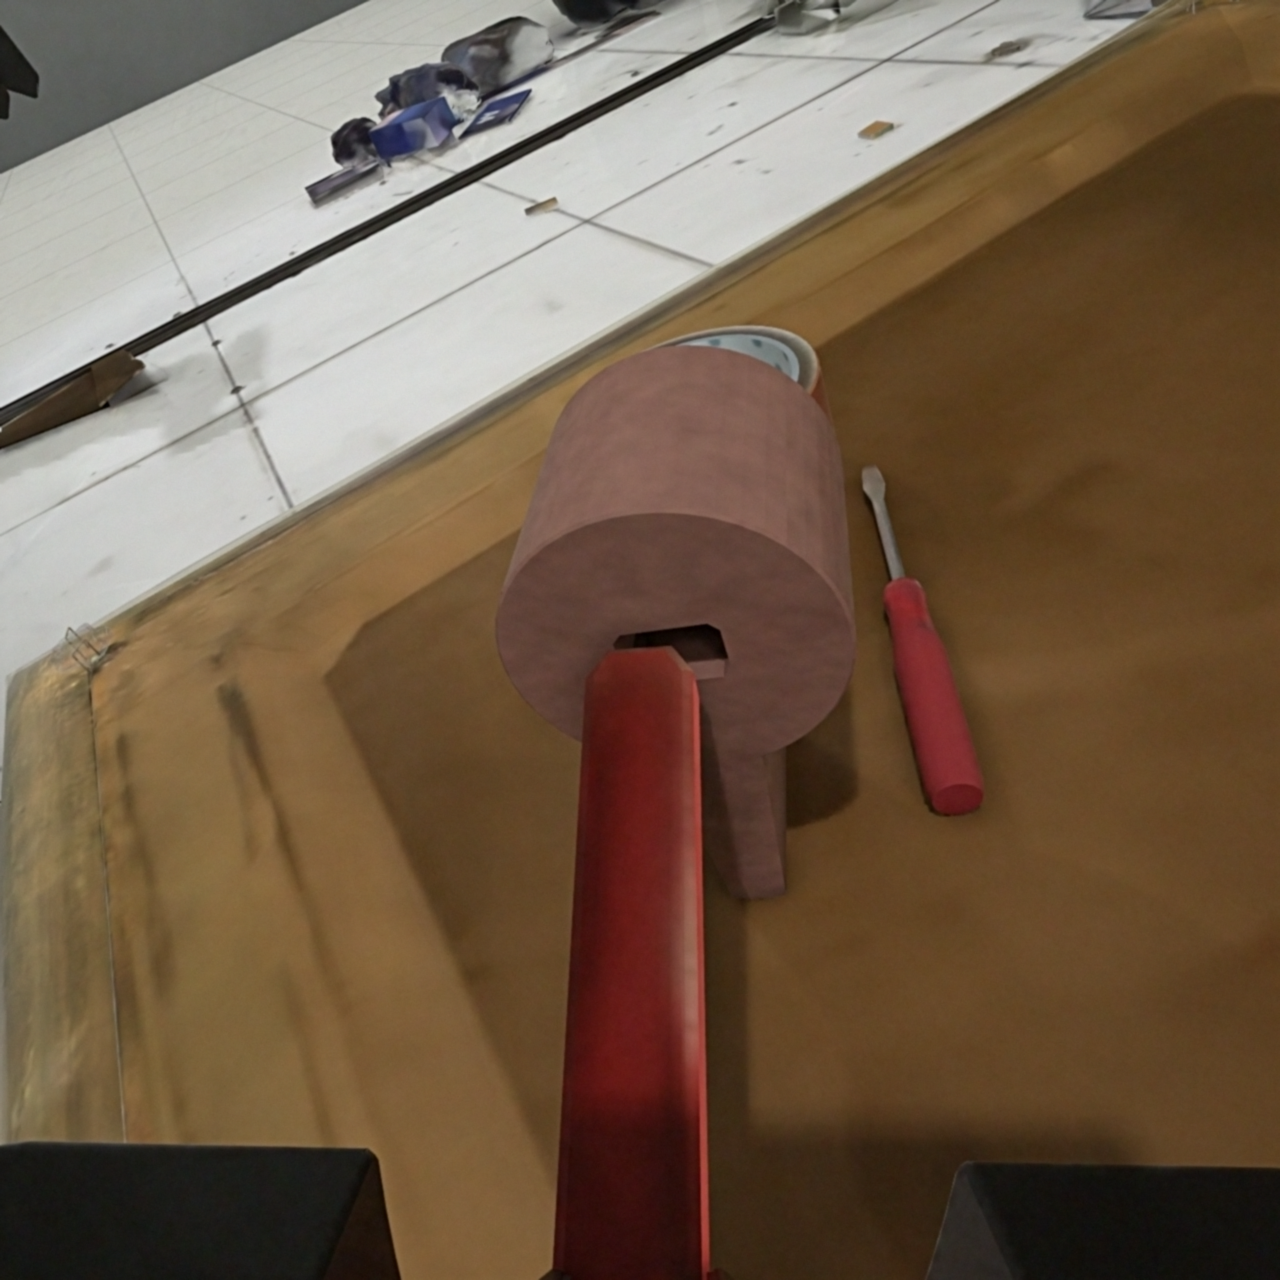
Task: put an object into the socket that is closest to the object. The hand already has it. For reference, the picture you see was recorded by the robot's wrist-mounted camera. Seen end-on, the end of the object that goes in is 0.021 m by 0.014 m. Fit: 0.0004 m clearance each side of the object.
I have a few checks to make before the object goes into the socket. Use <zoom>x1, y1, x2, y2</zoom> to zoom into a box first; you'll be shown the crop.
<zoom>380, 530, 880, 1030</zoom>
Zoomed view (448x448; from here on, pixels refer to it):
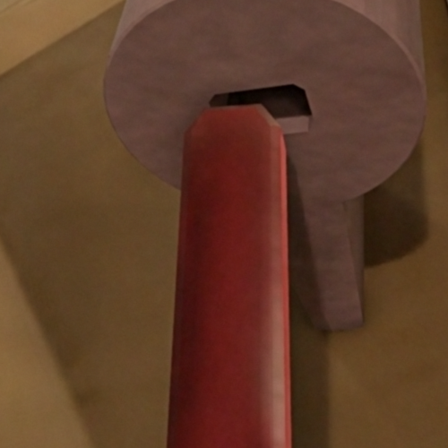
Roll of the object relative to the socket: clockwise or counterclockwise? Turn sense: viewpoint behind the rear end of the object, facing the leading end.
clockwise
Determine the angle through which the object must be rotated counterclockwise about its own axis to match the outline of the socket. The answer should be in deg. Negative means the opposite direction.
+8
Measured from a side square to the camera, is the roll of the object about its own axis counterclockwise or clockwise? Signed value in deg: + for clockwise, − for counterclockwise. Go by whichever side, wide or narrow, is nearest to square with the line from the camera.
-10
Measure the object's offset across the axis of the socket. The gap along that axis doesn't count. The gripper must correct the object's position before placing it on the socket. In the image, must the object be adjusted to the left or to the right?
To the right
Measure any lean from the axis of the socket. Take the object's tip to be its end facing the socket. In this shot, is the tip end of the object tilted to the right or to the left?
It's tilted to the left.
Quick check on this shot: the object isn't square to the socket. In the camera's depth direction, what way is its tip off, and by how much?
Toward the camera, 13°
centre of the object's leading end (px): (236, 117)
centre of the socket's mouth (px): (261, 113)
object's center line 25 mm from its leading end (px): (233, 221)
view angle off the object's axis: 58°
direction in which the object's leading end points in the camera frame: [0.03, -0.84, 0.55]
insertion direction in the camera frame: [0.11, -0.69, 0.71]
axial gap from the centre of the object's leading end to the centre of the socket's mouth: 2.2 mm
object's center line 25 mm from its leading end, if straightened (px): (223, 206)
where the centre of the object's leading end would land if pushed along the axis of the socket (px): (237, 110)
